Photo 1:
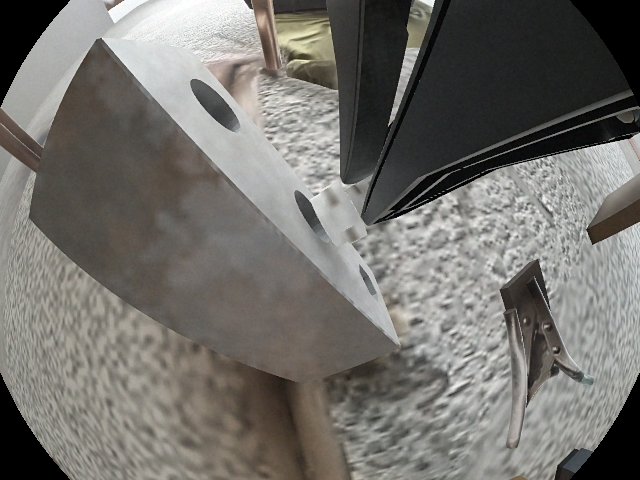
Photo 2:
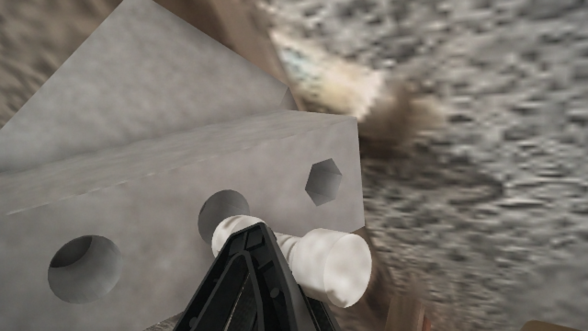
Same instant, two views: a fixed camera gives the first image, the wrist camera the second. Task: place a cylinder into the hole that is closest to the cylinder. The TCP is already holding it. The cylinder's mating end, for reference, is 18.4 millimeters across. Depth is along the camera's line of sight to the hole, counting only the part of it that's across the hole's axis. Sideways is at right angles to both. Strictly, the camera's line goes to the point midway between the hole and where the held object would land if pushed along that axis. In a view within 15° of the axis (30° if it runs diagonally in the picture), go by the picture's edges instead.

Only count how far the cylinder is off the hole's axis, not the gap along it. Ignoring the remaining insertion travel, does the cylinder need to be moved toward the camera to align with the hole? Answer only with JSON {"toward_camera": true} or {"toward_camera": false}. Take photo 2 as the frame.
{"toward_camera": true}

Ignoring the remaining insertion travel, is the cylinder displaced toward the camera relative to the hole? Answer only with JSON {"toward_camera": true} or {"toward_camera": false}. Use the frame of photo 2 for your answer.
{"toward_camera": false}

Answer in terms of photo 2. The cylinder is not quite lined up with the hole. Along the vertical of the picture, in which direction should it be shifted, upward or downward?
Upward

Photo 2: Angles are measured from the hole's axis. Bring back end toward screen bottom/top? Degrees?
Toward screen bottom, 8°

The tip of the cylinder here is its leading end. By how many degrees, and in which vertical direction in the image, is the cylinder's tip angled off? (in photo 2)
8° down
